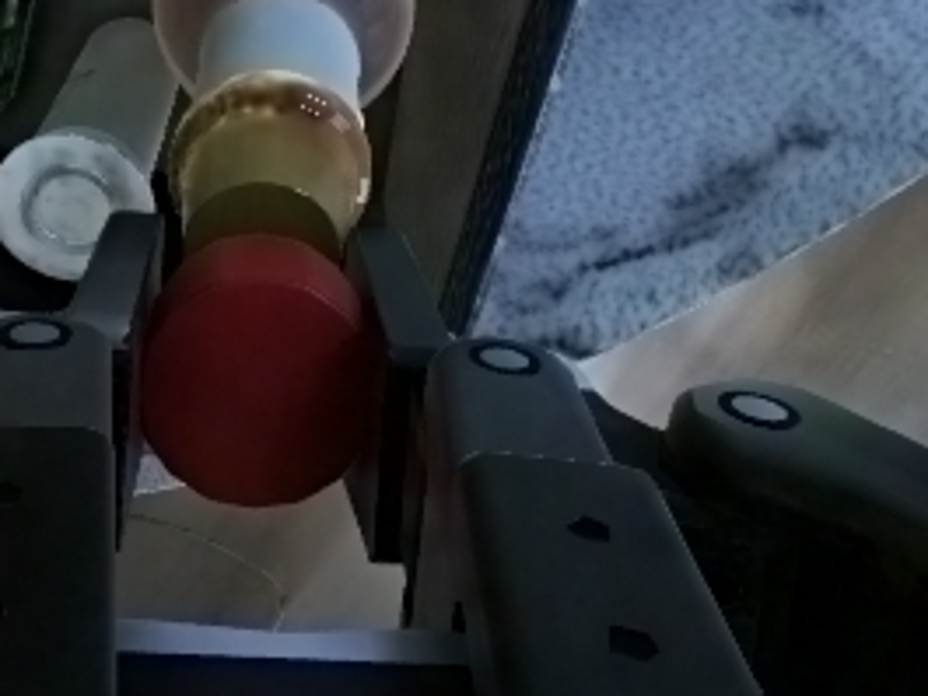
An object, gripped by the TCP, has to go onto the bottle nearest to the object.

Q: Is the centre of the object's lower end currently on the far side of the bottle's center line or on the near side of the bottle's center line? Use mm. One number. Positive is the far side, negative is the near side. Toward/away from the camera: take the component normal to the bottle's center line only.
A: 5.9

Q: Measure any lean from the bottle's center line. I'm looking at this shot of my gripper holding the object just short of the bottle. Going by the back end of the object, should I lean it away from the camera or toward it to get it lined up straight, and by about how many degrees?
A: Away from the camera, 13°

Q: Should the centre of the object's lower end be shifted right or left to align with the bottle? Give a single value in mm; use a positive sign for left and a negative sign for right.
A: 0.5

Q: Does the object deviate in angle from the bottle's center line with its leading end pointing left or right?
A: left

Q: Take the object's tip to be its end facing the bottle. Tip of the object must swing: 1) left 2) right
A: 2

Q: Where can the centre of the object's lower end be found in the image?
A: (257, 336)

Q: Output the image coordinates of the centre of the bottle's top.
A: (261, 251)

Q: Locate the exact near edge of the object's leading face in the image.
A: (266, 232)

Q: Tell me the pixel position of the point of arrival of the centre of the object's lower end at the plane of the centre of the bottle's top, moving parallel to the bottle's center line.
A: (261, 295)
